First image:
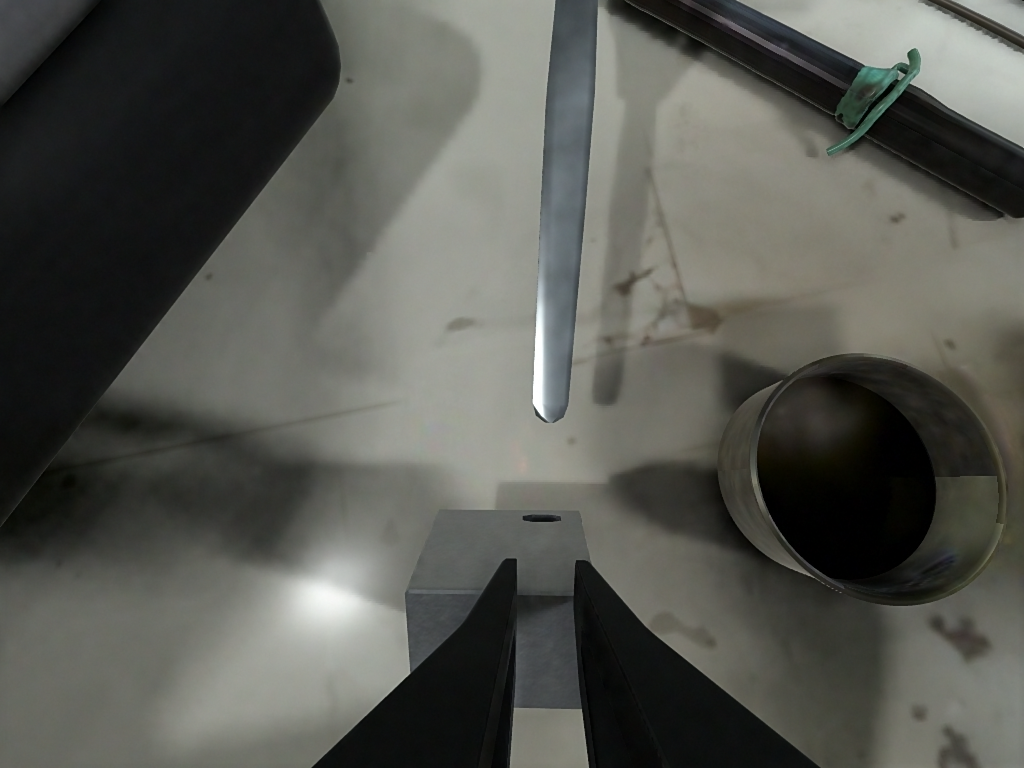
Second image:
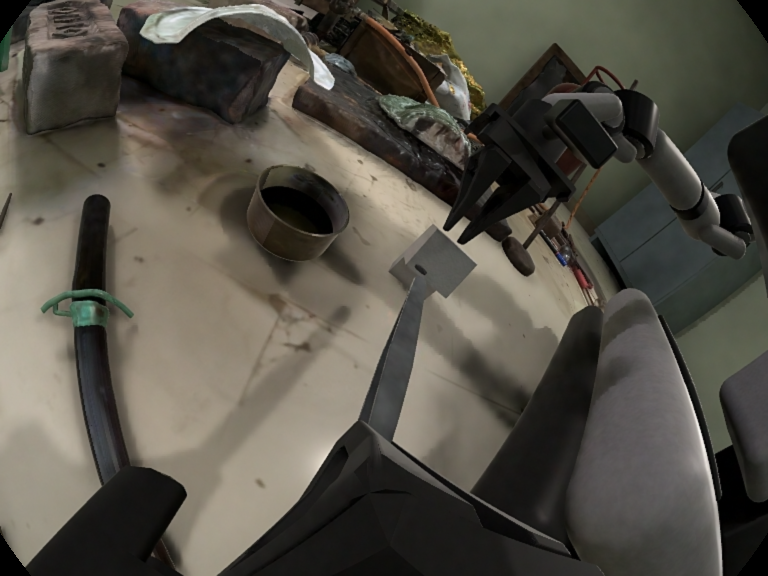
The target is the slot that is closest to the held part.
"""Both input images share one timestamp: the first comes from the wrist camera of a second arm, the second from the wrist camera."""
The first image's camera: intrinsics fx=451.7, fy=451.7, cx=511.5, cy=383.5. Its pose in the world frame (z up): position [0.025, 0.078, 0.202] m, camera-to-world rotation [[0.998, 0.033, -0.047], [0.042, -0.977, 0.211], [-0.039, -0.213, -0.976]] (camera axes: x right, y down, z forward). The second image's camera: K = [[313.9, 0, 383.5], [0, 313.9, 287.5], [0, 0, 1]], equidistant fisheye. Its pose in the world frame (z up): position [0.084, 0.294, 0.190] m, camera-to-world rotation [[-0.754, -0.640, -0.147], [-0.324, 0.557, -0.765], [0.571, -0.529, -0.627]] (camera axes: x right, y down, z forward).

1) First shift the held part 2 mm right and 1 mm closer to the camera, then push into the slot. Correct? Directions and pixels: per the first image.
Not yet. That move goes the wrong way. Swing the held part's tail end 3 deg left and 13 deg closer to the camera, pivoting on its leading end. Move the held part 2 mm left and 1 mm closer to the camera. Then slide it straight in.
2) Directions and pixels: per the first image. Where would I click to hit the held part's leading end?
x=549, y=422
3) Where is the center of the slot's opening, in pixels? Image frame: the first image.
x=541, y=518
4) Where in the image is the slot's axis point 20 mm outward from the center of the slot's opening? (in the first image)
x=542, y=461
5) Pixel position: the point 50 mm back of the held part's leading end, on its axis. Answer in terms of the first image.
x=558, y=264
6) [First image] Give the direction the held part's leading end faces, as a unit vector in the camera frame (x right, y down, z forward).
[-0.06, 1.00, 0.00]
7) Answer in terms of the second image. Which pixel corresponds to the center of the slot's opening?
x=420, y=269
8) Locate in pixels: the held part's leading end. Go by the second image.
x=421, y=279
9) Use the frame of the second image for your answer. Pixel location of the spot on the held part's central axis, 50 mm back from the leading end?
x=412, y=310
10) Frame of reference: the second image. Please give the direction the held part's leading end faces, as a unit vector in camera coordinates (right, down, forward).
[0.22, -0.41, 0.88]
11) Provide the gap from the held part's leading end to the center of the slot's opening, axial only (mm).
33 mm
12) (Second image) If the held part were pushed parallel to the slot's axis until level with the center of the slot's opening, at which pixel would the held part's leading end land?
x=417, y=269
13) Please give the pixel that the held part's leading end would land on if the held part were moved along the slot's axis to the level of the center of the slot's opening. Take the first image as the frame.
x=548, y=516
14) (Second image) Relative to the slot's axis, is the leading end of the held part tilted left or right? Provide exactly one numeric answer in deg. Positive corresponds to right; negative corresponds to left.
11
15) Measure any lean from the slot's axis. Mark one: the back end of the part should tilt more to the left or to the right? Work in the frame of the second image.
right
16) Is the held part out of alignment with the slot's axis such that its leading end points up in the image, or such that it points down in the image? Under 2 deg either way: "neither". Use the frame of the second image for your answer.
up
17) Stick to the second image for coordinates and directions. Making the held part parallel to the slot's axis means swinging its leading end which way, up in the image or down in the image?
down
